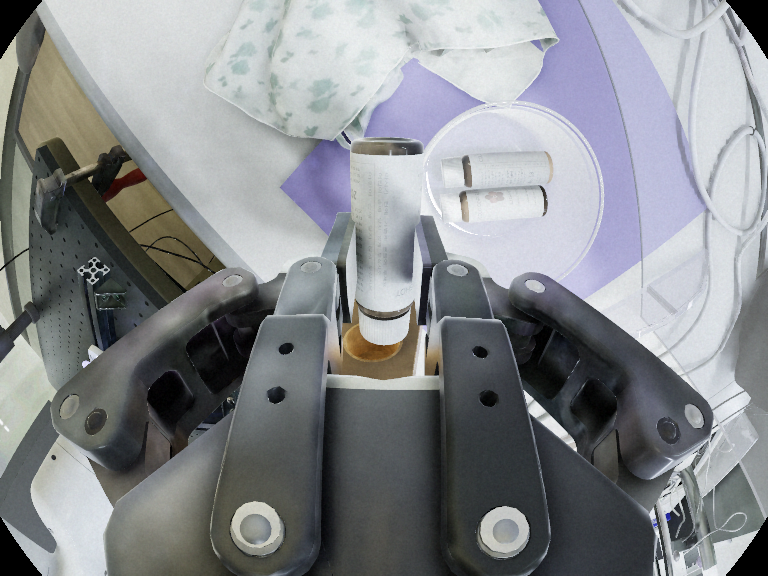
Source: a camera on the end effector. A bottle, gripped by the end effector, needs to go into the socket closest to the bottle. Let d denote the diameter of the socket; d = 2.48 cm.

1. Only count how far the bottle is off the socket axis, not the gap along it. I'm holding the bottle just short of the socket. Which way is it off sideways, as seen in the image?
Right.

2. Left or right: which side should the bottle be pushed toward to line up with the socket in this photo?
left

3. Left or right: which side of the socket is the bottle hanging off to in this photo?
right

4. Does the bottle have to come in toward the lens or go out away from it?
out

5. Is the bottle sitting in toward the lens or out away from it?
in

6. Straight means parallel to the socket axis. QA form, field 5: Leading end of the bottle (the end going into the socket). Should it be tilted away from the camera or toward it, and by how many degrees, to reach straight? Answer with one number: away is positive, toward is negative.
2°

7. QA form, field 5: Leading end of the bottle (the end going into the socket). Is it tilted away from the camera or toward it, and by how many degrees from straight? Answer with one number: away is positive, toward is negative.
-2°

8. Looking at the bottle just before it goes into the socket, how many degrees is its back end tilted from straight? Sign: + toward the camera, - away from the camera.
-2°
